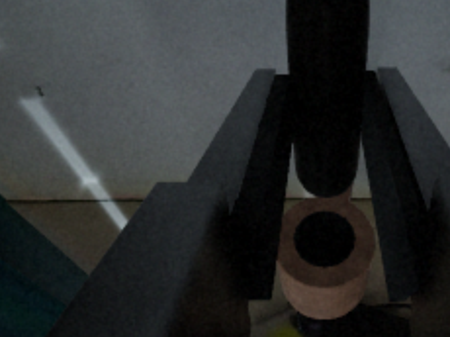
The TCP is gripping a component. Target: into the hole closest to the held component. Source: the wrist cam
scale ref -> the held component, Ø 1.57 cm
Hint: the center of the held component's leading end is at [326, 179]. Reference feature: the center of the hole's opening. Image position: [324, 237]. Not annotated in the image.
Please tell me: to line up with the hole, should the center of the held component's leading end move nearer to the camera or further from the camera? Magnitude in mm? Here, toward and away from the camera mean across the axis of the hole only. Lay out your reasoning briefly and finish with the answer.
Leading end at [326, 179], hole at [324, 237]
Gap along the axis ≈ 43.4 mm
Pushed straight in, it lands at [325, 255]
Its miss has a component of 17.5 px nearer to the camera
Scale that way ≈ 2.61 px/mm
Offset = 17.5 / 2.61 = 6.7 mm
So: further, 6.7 mm

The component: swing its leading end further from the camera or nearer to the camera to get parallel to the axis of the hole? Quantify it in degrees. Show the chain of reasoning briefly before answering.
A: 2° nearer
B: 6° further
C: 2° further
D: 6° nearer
Leading end at [326, 179]
30 mm back along its center line: [327, 92]
If it were straight, that would be at [327, 90]
The difference has a component of 2.8 px nearer to the camera
At about 3.15 px/mm, that's 2.8 / 3.15 = 0.9 mm
Its rear end leans asin(0.9 / 30) = 2° that way, so its leading end points further from the camera
So: A

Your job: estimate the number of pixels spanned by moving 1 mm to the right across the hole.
2.8
